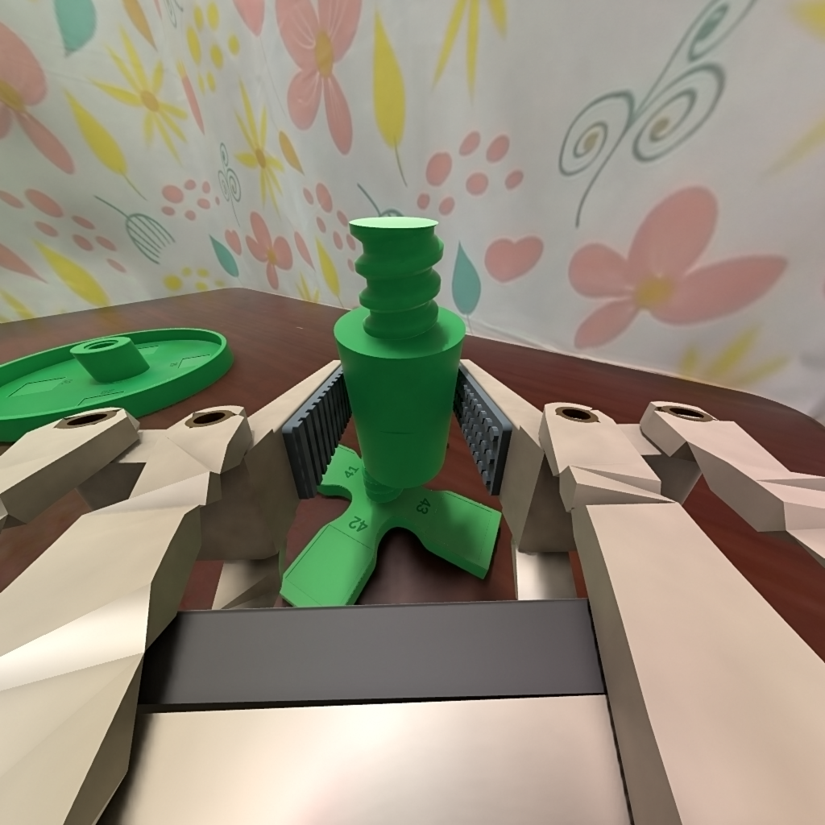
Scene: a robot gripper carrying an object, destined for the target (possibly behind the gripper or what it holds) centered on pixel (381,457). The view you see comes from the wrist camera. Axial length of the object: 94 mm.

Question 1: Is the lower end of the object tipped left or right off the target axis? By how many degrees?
1° right

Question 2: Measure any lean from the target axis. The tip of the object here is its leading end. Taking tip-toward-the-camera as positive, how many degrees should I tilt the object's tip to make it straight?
6 degrees

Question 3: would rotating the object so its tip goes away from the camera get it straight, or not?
no

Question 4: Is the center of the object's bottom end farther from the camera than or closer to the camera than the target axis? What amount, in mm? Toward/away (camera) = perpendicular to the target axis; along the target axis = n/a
3.4 mm closer

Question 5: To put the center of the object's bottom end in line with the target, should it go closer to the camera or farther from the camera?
Farther
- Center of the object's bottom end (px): [403, 451]
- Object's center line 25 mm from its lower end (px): [402, 416]
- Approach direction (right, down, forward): [-0.01, 0.80, 0.61]
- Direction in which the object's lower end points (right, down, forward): [-0.01, 0.72, 0.69]
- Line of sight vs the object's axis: 37°
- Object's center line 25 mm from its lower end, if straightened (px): [403, 412]
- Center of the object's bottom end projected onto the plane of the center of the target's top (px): [404, 460]
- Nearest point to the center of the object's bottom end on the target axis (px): [380, 448]
